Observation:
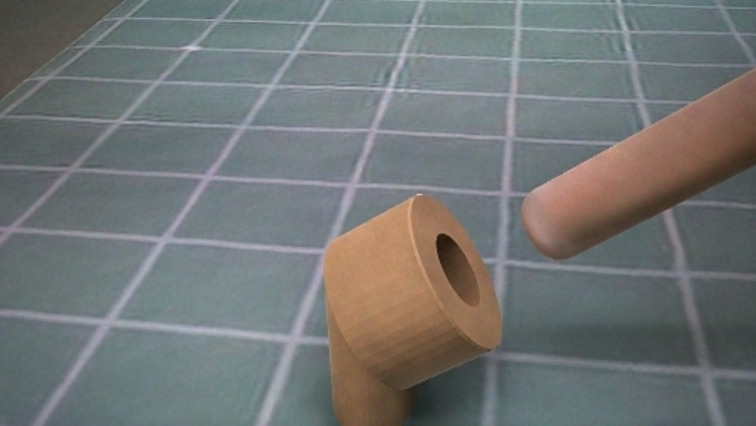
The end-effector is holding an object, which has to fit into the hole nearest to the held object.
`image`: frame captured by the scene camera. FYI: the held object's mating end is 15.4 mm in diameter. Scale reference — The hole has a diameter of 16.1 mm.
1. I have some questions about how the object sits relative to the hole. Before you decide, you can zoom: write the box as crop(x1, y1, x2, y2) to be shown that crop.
crop(310, 16, 720, 426)
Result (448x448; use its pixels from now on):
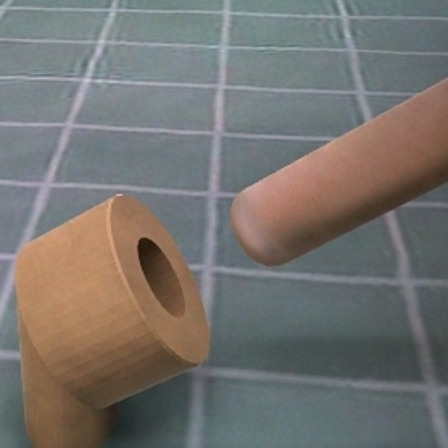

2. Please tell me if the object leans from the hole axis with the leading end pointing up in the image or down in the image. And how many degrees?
down, 1°

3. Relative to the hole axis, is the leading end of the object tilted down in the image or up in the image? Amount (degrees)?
down, 1°

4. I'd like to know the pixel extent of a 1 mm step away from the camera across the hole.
1.8

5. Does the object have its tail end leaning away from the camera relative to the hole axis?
no

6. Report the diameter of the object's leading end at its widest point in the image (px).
73 px

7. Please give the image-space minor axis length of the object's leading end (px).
24 px

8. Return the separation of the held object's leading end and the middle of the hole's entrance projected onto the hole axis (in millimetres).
15 mm

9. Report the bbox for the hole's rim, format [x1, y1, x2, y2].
[137, 237, 185, 318]

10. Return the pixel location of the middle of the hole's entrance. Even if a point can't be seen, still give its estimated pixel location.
[161, 277]

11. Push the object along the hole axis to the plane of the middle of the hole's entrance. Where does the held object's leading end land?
[175, 271]

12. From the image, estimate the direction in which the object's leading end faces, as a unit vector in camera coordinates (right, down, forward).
[-0.76, 0.45, 0.46]

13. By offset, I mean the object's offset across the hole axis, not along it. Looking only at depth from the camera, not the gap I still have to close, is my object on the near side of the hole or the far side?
It's on the far side.

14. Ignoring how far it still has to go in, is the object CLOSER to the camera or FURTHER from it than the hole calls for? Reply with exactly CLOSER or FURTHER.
FURTHER

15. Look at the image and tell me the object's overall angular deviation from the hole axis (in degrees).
6°
